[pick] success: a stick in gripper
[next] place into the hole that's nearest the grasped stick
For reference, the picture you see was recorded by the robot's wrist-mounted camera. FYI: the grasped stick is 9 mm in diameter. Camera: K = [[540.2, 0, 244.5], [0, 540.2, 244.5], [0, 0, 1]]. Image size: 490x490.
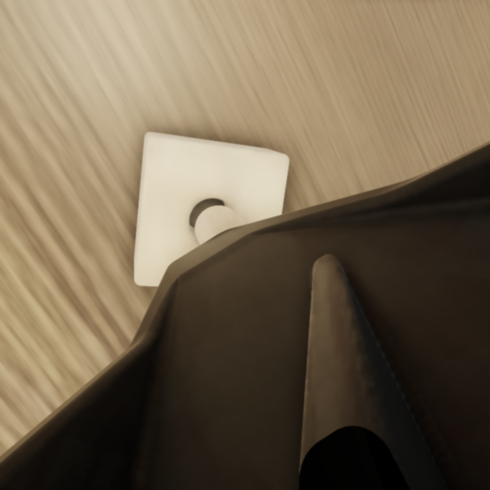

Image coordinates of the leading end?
(217, 227)

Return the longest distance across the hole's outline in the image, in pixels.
47 px

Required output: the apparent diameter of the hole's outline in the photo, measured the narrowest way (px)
45 px

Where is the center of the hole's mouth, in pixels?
(212, 221)

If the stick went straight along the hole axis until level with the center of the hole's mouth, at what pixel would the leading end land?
(213, 222)

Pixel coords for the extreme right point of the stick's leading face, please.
(239, 225)

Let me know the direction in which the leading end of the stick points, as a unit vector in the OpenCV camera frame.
[-0.24, -0.32, 0.92]

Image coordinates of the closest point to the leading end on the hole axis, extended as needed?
(216, 226)

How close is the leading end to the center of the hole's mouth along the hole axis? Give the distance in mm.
Unclear from nearly end-on: roughly 1 to 13 mm. A look from the side would settle it.

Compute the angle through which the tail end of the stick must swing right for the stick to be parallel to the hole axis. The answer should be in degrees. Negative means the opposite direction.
-3
